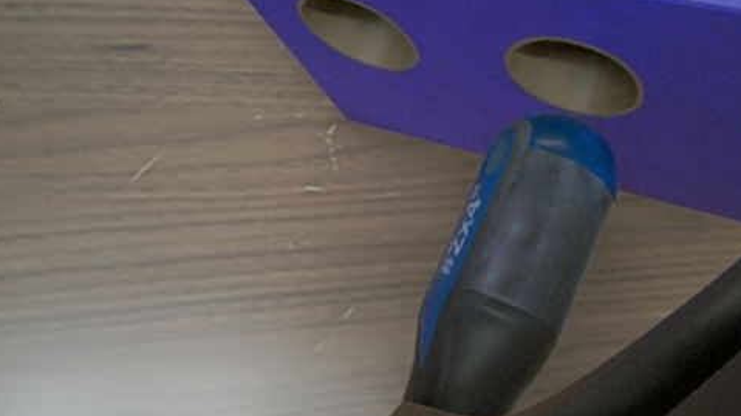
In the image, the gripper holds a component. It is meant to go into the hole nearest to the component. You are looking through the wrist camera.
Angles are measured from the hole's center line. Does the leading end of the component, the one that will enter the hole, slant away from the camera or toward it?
away

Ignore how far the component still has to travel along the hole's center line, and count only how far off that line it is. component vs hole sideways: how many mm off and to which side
4 mm, right

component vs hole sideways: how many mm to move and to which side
4 mm, left

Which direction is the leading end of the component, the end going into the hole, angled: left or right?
right

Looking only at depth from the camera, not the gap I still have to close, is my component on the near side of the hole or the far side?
It's on the near side.
